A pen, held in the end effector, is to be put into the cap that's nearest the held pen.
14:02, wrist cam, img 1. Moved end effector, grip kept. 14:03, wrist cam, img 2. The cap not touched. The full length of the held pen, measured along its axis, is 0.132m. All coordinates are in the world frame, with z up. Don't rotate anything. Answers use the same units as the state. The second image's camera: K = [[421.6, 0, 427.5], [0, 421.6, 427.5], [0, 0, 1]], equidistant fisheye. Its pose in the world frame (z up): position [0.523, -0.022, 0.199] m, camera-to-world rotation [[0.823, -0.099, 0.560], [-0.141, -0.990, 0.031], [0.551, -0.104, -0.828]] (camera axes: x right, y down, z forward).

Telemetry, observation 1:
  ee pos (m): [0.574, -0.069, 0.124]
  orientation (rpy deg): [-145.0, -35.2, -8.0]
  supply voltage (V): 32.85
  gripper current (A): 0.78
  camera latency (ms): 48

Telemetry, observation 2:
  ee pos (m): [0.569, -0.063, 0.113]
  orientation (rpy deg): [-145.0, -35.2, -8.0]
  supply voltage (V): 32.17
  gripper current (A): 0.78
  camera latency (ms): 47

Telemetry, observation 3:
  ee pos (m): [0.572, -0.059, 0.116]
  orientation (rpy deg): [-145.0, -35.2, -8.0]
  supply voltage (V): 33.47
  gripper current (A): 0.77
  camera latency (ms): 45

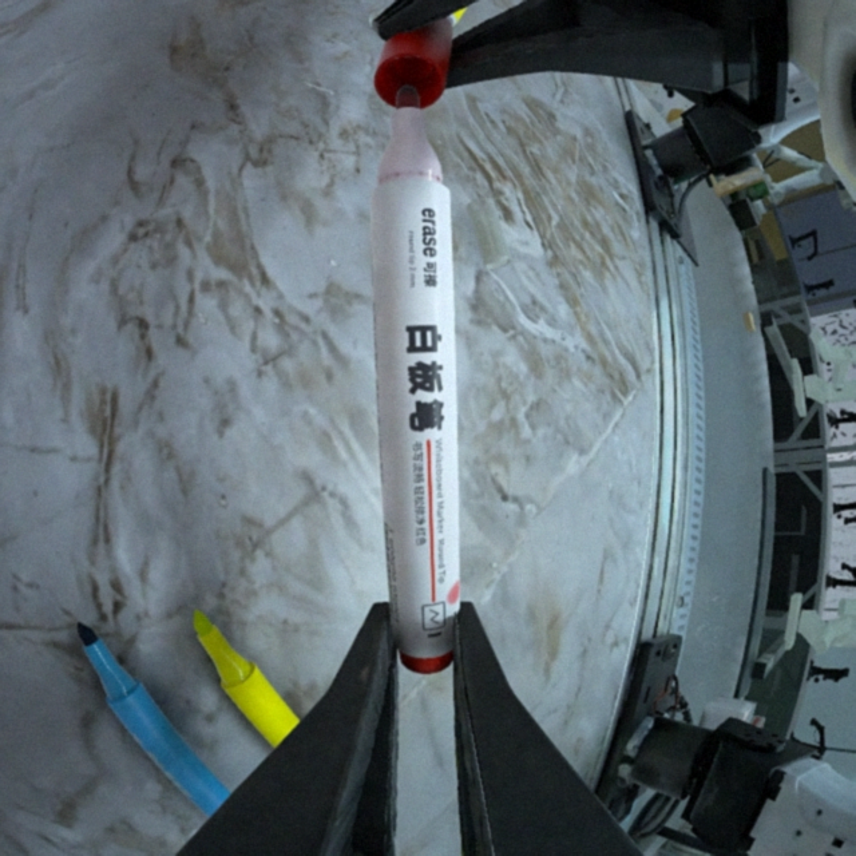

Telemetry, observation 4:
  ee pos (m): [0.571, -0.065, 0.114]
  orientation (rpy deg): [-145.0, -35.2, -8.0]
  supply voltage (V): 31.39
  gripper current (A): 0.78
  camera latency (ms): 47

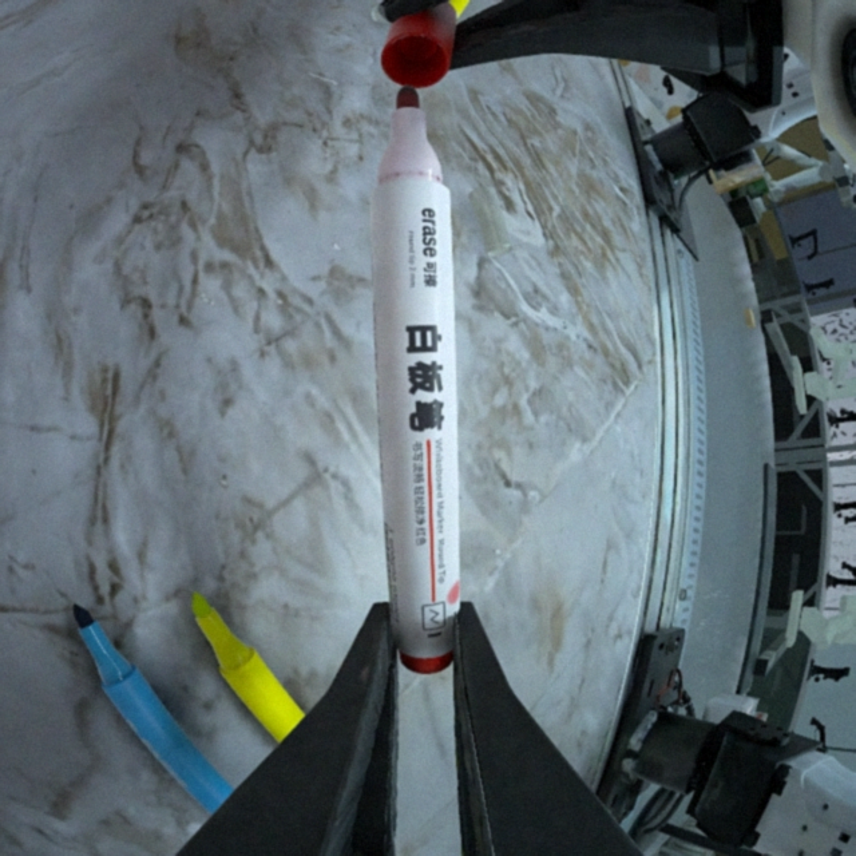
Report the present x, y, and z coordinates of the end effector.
[0.571, -0.065, 0.114]

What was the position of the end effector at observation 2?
[0.569, -0.063, 0.113]
